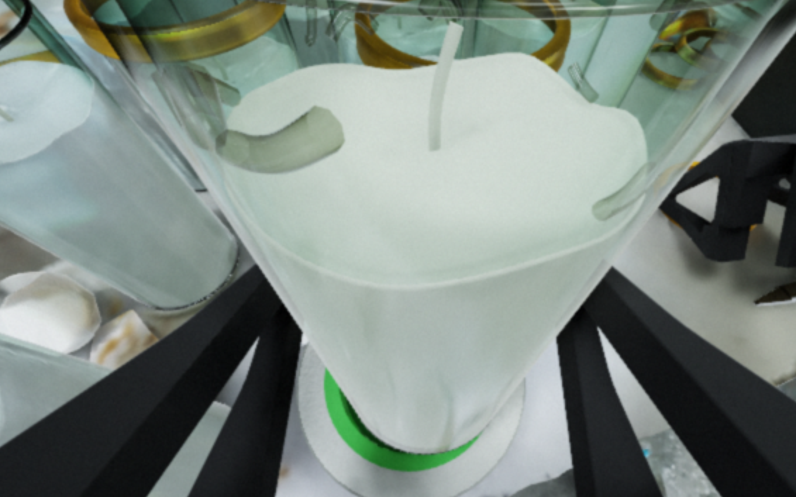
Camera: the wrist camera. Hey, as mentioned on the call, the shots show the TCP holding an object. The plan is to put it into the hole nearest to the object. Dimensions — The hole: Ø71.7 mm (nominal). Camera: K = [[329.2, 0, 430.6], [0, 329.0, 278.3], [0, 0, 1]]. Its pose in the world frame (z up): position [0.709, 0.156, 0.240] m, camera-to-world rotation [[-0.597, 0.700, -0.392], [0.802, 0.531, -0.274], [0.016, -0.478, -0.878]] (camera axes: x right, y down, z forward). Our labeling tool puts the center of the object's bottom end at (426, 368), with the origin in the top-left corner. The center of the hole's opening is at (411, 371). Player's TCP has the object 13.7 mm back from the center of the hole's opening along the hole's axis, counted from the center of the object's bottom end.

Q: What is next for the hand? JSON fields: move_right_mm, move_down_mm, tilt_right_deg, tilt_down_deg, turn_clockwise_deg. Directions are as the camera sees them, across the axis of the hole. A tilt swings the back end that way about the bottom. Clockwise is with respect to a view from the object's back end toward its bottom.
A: {"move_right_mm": -7.2, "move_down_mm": -1.6, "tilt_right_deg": -1, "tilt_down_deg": 6, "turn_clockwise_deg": 0}

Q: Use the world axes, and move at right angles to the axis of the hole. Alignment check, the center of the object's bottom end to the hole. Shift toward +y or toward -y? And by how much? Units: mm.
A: 7 mm -y

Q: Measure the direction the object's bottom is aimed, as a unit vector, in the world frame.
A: [0.09, 0.06, -0.99]

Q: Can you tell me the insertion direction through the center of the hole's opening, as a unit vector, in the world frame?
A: [0.00, 0.00, -1.00]

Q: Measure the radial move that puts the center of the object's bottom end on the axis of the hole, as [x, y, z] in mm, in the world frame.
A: [3.0, -6.7, 0.0]

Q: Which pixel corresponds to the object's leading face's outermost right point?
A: (503, 368)

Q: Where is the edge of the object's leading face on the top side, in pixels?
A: (426, 301)

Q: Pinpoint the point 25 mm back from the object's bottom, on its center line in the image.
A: (427, 345)

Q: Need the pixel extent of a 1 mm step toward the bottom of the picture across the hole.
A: 2.0

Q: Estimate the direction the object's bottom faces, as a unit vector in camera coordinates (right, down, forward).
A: [-0.03, 0.57, 0.82]

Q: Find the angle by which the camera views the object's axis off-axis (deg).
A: 20

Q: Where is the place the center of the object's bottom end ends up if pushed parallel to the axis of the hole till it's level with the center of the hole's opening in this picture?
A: (426, 374)
